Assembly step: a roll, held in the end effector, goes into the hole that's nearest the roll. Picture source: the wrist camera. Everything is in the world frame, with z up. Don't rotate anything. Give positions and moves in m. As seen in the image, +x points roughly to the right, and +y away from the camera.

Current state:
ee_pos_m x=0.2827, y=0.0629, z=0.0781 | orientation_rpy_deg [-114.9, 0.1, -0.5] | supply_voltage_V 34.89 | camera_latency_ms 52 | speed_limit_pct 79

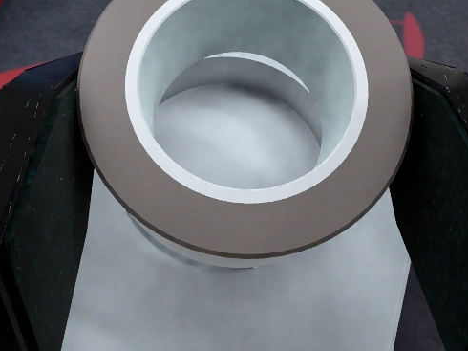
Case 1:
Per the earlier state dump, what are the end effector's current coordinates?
x=0.2827, y=0.0629, z=0.0781

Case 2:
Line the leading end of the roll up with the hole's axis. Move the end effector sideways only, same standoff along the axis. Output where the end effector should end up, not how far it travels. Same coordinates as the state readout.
x=0.2821, y=0.0697, z=0.0781

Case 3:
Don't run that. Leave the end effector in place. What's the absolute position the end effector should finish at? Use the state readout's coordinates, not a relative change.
x=0.2827, y=0.0629, z=0.0781
